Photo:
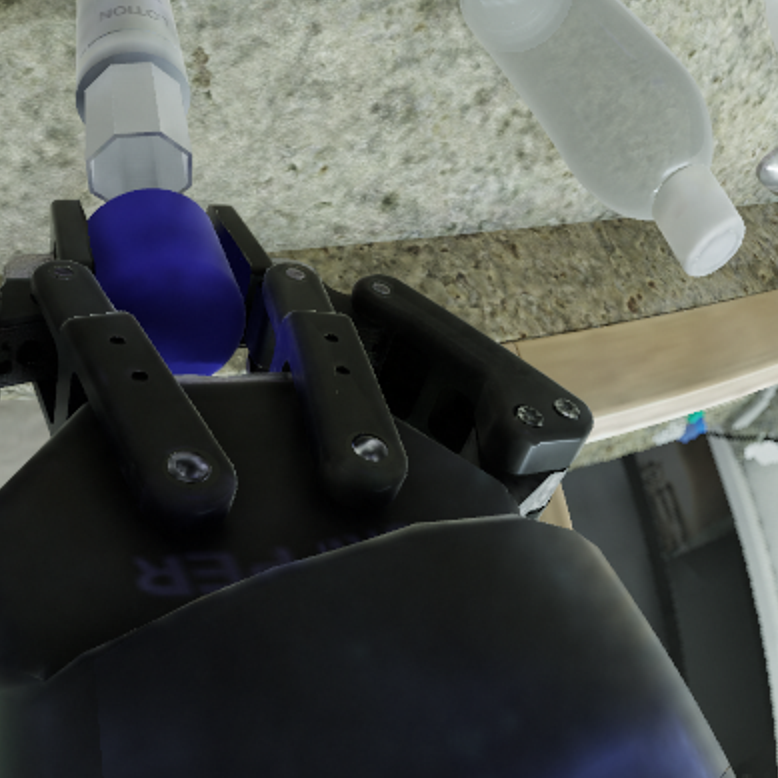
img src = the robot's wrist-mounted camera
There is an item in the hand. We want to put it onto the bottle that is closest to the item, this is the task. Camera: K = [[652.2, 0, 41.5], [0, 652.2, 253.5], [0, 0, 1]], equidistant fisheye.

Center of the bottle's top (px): [139, 173]
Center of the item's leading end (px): [146, 251]
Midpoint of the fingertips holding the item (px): [139, 235]
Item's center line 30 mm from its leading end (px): [167, 328]
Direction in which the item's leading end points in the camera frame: [-0.02, -0.56, 0.83]
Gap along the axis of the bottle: 21.4 mm
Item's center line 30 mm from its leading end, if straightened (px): [153, 352]
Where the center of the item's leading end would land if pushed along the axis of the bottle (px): [141, 192]
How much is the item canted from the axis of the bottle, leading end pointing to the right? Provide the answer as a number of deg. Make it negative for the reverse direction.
-6
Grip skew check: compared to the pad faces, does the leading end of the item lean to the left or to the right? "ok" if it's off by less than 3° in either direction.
ok
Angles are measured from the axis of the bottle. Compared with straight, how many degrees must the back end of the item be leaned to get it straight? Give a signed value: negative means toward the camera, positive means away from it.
+15°
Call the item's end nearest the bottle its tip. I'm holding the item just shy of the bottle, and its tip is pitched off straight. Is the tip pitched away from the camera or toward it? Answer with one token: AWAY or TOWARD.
AWAY
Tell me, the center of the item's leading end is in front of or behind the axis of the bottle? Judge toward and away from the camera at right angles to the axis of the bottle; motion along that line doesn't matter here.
Behind
